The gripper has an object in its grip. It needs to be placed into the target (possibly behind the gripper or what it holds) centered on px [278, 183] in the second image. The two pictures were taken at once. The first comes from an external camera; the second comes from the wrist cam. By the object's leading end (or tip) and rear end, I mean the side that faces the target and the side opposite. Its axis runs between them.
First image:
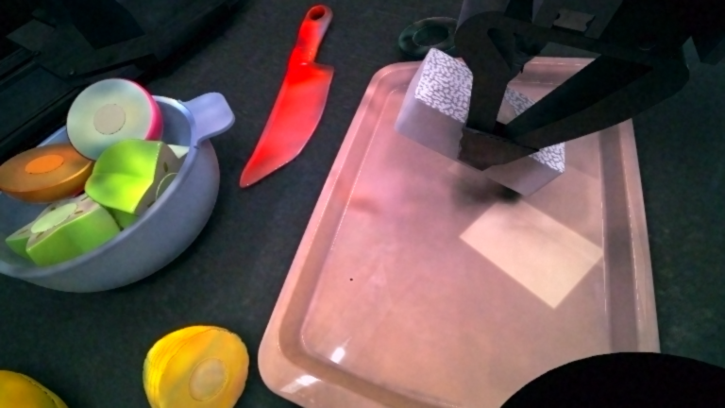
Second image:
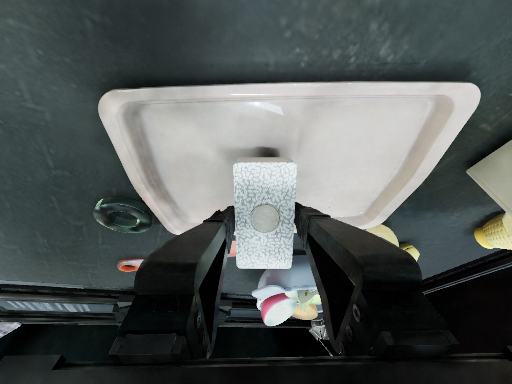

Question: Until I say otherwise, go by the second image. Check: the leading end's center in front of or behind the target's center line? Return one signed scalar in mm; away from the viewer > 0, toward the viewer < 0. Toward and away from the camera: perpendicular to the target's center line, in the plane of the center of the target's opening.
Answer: -2.5
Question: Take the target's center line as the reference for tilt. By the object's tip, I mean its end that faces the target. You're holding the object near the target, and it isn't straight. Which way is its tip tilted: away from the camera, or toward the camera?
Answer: away
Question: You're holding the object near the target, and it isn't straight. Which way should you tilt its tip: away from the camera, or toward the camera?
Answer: toward
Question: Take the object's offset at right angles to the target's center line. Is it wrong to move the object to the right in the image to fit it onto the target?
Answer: No
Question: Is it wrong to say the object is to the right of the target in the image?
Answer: Yes
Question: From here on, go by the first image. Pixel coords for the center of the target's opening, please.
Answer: [464, 190]
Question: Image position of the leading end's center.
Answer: [468, 137]
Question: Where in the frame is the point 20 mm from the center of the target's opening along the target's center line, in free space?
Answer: [463, 164]
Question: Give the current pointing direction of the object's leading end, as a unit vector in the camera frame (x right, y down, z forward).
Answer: [-0.32, 0.46, 0.83]
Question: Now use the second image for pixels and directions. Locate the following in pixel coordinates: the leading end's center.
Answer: [263, 207]
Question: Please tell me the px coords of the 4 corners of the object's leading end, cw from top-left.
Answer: [236, 157], [291, 157], [287, 251], [239, 251]
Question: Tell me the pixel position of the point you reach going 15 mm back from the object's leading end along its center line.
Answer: [264, 215]
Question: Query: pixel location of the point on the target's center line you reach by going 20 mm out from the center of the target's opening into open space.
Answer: [281, 203]
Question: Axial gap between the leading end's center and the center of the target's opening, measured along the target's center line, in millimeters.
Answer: 23.7 mm
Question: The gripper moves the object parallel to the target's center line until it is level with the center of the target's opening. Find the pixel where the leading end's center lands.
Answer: [261, 183]
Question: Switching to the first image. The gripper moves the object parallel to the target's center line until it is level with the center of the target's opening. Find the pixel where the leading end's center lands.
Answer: [469, 170]
